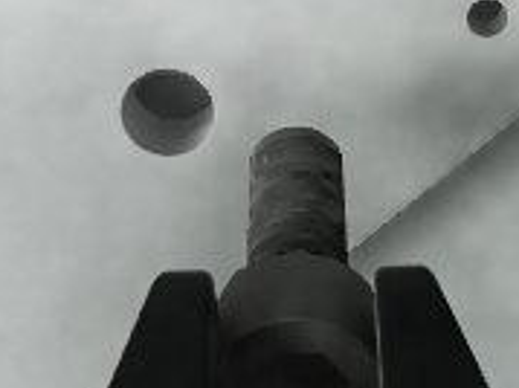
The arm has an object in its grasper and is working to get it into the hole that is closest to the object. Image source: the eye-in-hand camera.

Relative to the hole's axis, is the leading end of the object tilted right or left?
Left
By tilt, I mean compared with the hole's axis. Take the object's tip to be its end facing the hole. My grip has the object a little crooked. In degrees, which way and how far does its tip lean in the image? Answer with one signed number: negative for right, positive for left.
2°
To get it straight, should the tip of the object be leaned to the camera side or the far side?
Lean it 12° to the far side.
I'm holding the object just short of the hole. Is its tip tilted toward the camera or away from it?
Toward the camera.
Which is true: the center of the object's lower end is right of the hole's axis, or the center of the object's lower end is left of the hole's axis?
Right
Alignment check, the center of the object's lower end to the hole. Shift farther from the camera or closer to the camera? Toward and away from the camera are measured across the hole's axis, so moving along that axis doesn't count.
Farther
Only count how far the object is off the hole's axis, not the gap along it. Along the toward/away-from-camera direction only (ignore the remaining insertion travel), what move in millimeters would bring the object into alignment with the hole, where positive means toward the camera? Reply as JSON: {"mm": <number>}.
{"mm": -3}
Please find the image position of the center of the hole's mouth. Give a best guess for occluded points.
(167, 113)
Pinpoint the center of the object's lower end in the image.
(295, 160)
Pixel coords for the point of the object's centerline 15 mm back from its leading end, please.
(297, 270)
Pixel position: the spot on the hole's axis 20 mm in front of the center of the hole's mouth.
(150, 200)
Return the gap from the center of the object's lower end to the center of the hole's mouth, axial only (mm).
14
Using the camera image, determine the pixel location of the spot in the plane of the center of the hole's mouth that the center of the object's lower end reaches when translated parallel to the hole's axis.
(296, 101)
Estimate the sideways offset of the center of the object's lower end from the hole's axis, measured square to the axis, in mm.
13
